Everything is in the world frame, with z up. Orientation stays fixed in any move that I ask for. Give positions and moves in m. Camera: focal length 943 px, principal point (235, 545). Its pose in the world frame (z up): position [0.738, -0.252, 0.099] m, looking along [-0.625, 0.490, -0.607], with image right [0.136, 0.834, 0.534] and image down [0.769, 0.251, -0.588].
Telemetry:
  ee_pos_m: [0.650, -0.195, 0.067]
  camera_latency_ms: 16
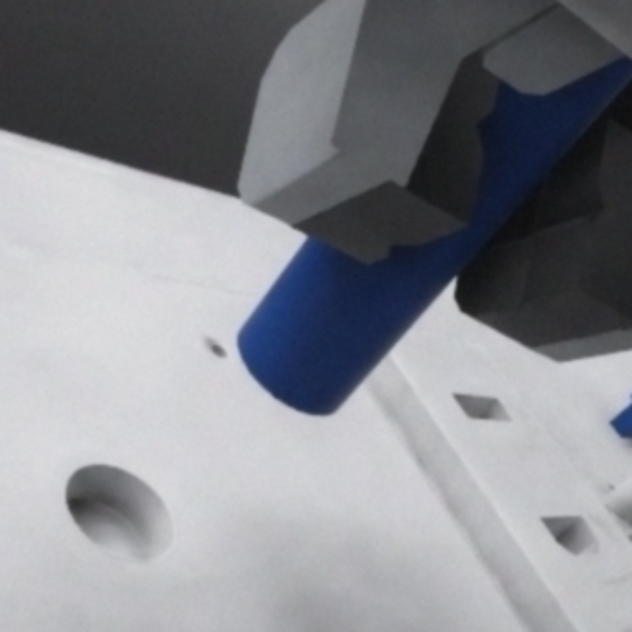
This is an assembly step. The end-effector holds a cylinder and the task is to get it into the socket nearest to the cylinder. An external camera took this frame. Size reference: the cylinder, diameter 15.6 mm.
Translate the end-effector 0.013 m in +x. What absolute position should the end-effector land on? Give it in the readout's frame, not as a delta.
[0.663, -0.195, 0.067]

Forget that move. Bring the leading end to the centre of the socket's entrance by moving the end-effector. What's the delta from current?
[0.001, -0.007, -0.030]
